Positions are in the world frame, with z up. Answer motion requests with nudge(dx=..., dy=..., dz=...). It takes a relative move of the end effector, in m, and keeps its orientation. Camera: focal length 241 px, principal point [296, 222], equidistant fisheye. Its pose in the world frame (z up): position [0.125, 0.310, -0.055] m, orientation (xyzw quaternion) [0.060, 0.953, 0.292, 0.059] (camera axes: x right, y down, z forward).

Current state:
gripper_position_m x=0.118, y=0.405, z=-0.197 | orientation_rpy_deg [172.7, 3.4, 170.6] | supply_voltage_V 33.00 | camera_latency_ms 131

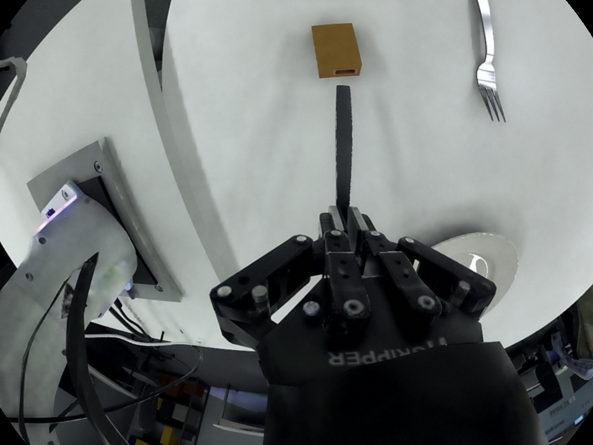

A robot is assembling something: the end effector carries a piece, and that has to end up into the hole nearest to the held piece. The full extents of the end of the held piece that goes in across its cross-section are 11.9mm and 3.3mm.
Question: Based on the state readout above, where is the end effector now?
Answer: x=0.118, y=0.405, z=-0.197
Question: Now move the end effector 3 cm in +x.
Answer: nudge(dx=0.030, dy=0.000, dz=0.000)
